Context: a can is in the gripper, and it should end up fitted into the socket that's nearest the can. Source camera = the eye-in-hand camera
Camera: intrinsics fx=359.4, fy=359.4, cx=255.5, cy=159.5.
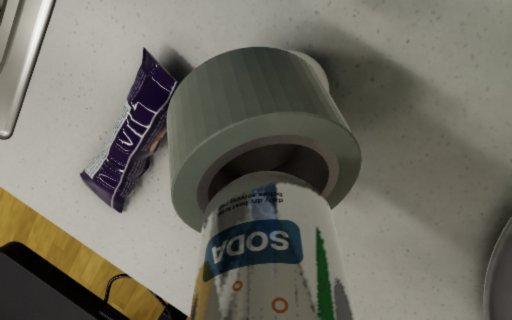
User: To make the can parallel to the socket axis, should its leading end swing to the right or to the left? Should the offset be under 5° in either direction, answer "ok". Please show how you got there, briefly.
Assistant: Leading end at (266, 206)
50 mm back along its center line: (271, 309)
If it were straight, that would be at (297, 314)
The difference has a component of 22.5 px to the left
At about 2.74 px/mm, that's 22.5 / 2.74 = 8.2 mm
Its tail end leans asin(8.2 / 50) = 9° that way, so its leading end points to the right
=> left
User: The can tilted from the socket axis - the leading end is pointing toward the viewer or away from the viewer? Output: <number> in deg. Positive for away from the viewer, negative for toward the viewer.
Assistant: 9
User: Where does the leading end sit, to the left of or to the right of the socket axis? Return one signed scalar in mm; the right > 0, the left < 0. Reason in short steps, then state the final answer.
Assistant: Leading end at (266, 206), socket at (269, 188)
Gap along the axis ≈ 10.0 mm
Pushed straight in, it lands at (262, 190)
Its miss has a component of 7.5 px to the left
Scale that way ≈ 2.06 px/mm
Offset = 7.5 / 2.06 = 3.6 mm
=> -3.6
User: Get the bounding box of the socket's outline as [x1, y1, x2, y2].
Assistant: [208, 143, 328, 224]
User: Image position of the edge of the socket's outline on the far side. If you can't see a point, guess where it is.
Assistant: (278, 220)
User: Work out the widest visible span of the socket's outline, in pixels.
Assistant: 124 px
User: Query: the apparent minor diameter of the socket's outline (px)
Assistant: 76 px
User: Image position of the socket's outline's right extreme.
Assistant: (328, 171)
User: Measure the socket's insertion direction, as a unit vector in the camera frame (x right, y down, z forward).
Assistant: [-0.21, -0.71, 0.67]
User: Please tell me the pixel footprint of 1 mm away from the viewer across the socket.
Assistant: 1.3
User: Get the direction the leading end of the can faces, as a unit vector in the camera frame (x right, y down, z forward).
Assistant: [-0.01, -0.64, 0.77]
